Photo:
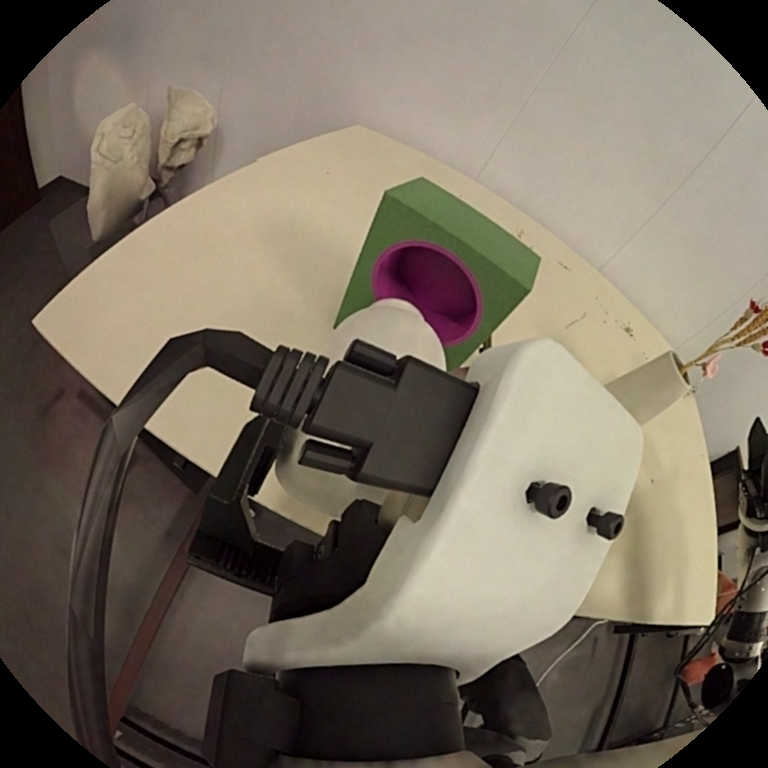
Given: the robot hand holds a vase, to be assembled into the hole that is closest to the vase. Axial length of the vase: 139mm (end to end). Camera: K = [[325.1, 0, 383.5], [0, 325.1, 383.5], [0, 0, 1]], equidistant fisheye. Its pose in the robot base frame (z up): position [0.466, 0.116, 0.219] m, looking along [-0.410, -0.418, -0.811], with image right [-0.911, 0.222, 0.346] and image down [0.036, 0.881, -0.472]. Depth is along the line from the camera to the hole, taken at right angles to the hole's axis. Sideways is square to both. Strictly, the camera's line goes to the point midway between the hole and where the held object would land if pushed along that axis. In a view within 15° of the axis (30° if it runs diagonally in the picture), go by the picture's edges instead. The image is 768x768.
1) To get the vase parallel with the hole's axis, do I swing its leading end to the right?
Yes

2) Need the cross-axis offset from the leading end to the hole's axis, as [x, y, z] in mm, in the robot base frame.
[-4.9, 4.9, 30.4]

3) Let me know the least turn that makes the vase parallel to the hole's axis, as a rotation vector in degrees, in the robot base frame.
[-7, 7, -17]

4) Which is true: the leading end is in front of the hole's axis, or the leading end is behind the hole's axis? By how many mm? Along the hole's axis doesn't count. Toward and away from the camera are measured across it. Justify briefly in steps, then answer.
Leading end at [393, 324], hole at [424, 297]
Gap along the axis ≈ 9.1 mm
Pushed straight in, it lands at [399, 318]
Its miss has a component of 31.9 px away from the viewer
Scale that way ≈ 1.03 px/mm
Offset = 31.9 / 1.03 = 31.0 mm
=> Behind, 31.0 mm

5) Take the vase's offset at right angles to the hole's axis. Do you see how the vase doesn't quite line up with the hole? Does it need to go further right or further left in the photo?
It needs to go further right.

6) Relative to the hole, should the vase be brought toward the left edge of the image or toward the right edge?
It should be brought toward the right edge.

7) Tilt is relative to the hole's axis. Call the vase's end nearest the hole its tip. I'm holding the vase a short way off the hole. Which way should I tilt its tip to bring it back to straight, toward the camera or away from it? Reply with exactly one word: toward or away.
toward

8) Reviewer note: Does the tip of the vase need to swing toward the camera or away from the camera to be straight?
The tip needs to swing 13° toward the camera.
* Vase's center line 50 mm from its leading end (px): [383, 369]
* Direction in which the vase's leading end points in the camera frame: [0.16, -0.70, 0.69]
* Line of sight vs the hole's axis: 38°
